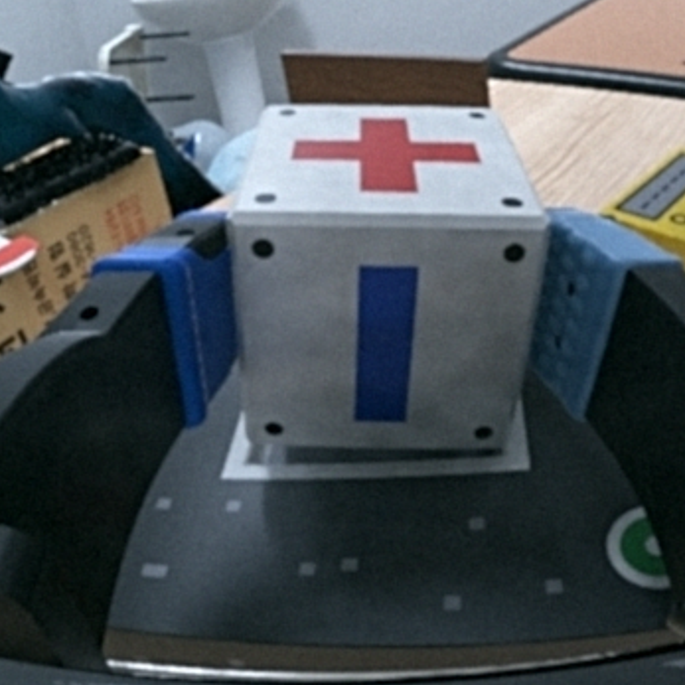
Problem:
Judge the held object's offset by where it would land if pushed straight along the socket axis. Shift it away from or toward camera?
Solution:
Away

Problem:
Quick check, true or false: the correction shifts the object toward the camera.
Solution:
False

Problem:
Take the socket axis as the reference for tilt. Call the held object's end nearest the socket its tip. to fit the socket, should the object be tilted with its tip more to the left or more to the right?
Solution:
right

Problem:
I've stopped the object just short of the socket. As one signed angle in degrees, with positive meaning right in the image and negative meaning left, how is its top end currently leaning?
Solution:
9°

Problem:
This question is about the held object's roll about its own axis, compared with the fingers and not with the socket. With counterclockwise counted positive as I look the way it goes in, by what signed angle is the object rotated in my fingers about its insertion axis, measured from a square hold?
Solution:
-3°

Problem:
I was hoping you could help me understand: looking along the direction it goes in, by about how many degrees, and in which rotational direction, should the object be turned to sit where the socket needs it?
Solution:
4° clockwise

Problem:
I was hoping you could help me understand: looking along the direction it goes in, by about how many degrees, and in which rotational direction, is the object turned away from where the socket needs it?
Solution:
4° counterclockwise

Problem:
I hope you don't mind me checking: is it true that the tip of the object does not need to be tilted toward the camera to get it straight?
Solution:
No

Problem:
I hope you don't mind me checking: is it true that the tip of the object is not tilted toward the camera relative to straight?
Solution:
Yes

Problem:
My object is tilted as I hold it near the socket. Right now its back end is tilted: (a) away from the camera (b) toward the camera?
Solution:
b
